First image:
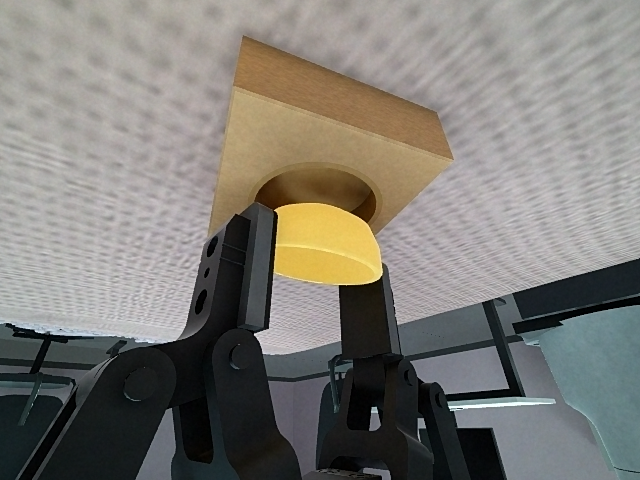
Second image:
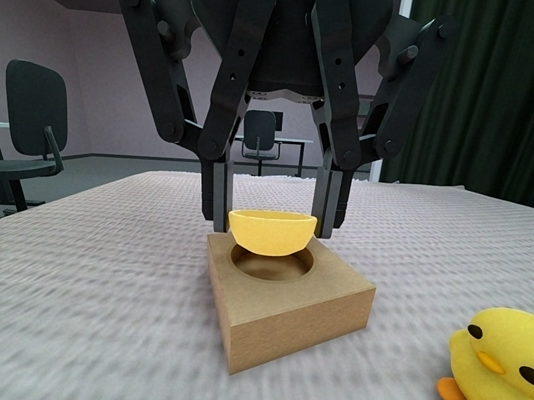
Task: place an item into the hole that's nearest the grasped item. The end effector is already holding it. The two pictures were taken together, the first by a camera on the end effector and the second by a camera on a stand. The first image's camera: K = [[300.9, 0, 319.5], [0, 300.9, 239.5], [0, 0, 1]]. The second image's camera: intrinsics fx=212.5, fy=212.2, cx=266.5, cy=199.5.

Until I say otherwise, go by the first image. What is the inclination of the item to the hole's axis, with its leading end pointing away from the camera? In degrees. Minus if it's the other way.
-11
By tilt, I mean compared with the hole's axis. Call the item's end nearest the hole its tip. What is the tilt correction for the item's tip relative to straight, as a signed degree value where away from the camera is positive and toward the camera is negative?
+11°
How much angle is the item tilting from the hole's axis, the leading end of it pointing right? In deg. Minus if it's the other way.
+11
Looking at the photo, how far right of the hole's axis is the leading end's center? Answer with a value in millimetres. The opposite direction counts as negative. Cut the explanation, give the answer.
+2.2
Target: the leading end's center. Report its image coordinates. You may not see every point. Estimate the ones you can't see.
(321, 219)
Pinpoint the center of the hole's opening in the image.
(315, 210)
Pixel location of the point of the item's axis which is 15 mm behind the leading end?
(315, 255)
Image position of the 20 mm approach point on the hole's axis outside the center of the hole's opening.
(316, 255)
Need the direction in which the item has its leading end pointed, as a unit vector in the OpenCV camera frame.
[0.15, -0.93, 0.35]
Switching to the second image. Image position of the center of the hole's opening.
(272, 253)
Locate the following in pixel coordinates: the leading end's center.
(270, 249)
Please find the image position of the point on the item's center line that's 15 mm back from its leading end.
(272, 222)
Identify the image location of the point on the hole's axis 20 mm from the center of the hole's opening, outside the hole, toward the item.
(274, 222)
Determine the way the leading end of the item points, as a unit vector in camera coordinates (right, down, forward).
[-0.07, 1.00, 0.04]
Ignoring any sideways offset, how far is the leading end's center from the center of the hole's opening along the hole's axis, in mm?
4.1 mm
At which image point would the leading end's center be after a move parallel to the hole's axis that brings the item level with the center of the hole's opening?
(269, 255)
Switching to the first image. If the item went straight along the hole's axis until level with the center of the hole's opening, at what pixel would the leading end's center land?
(320, 210)
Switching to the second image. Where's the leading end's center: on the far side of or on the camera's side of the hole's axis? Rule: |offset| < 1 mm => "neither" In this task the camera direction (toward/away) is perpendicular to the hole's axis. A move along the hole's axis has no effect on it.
camera's side
